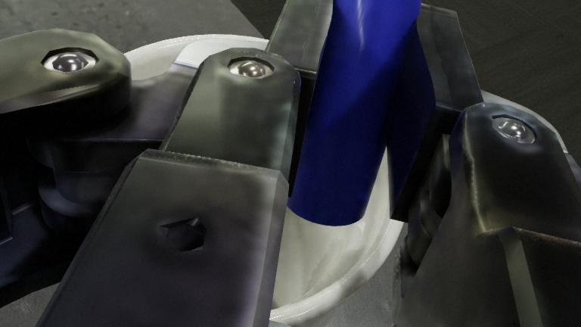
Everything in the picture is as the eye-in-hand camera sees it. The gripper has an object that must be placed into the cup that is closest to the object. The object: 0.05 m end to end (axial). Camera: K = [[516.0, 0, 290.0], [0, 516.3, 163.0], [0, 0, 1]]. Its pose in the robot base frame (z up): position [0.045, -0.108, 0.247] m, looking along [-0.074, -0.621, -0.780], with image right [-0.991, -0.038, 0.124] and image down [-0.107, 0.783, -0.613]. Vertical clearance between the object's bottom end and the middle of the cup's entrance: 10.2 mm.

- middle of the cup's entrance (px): (229, 149)
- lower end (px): (324, 203)
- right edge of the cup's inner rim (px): (397, 177)
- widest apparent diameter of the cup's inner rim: 352 px
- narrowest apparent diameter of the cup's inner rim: 275 px
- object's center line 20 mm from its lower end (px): (348, 115)
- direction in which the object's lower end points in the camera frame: [-0.20, 0.88, 0.44]
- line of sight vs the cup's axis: 39°
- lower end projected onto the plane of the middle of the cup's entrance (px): (316, 228)

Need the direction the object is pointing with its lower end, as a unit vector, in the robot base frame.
[0.07, 0.42, -0.90]

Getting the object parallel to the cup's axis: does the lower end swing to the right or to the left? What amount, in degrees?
2° right

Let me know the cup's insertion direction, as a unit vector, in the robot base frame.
[0.00, 0.00, -1.00]

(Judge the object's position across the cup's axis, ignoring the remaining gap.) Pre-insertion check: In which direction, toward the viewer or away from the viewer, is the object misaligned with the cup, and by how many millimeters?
Toward the viewer, 18.5 mm

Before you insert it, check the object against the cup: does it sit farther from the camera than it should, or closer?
Closer

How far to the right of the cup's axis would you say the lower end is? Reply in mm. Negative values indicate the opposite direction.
23.1

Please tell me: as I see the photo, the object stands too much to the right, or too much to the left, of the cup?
Too much to the right

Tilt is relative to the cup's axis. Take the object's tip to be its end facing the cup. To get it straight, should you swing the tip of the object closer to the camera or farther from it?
farther

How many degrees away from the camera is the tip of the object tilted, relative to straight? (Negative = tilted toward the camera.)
-25°

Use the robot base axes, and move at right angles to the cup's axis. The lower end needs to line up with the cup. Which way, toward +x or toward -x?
+x
